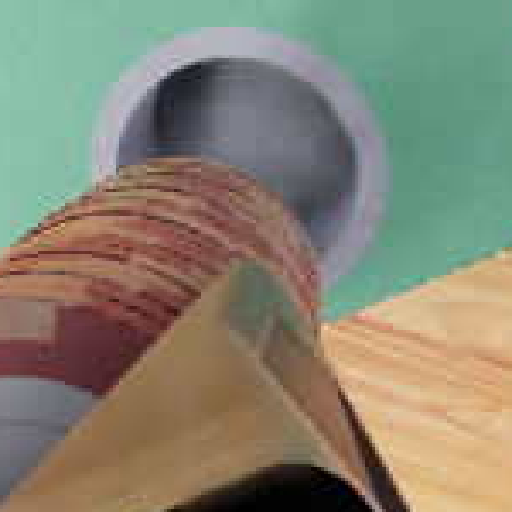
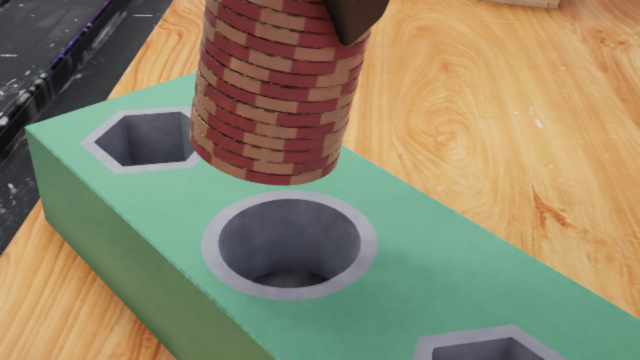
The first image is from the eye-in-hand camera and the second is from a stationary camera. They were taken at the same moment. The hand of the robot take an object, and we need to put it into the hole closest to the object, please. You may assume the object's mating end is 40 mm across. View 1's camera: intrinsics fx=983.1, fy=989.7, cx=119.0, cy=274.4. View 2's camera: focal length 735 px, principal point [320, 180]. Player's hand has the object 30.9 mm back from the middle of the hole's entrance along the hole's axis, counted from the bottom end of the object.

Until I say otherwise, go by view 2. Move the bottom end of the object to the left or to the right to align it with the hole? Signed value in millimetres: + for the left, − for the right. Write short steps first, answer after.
Leading end at [265, 143], hole at [289, 239]
Gap along the axis ≈ 30.9 mm
Pushed straight in, it lands at [266, 236]
Its miss has a component of 23.2 px to the left
Scale that way ≈ 3.52 px/mm
Offset = 23.2 / 3.52 = 6.6 mm
So: -6.6

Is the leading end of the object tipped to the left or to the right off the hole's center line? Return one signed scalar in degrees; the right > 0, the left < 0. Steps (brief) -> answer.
Leading end at [265, 143]
30 mm back along its center line: [284, 37]
If it were straight, that would be at [263, 36]
The difference has a component of 21.8 px to the right
At about 4.17 px/mm, that's 21.8 / 4.17 = 5.2 mm
Its tail end leans asin(5.2 / 30) = 10° that way, so its leading end points to the left
So: -10

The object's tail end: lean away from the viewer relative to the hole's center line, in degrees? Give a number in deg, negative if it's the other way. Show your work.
Leading end at [265, 143]
30 mm back along its center line: [284, 37]
If it were straight, that would be at [263, 36]
The difference has a component of 0.6 px away from the viewer
At about 1.64 px/mm, that's 0.6 / 1.64 = 0.4 mm
Its tail end leans asin(0.4 / 30) = 1° that way, so its leading end points toward the viewer
So: +1
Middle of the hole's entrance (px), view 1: [233, 178]
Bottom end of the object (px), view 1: [183, 295]
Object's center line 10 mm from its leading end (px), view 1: [169, 316]
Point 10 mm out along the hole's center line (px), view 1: [224, 200]
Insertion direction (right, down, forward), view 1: [0.25, -0.43, 0.87]
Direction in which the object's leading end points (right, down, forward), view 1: [0.24, -0.27, 0.93]
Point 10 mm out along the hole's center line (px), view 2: [290, 211]
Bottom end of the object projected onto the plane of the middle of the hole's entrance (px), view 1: [218, 213]
